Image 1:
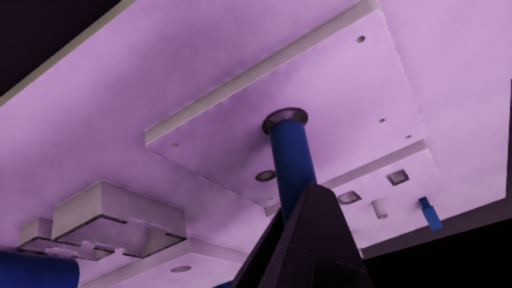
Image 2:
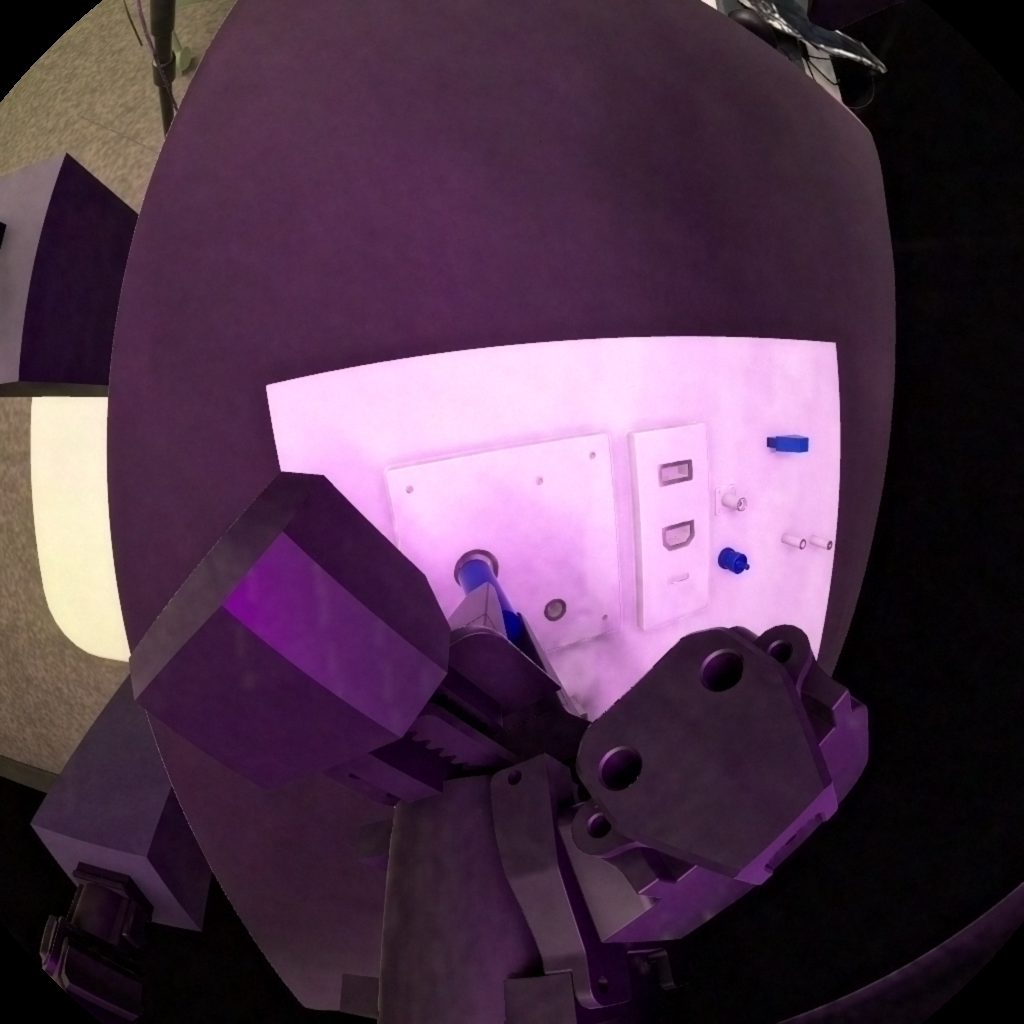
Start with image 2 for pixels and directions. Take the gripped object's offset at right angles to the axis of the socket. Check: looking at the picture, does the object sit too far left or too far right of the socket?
Too far left
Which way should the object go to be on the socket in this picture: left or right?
right
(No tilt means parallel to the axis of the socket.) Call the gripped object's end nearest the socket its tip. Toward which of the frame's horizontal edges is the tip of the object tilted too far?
Toward the top edge
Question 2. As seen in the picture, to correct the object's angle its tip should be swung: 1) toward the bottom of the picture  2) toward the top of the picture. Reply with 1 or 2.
1
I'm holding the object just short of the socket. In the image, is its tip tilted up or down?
Up
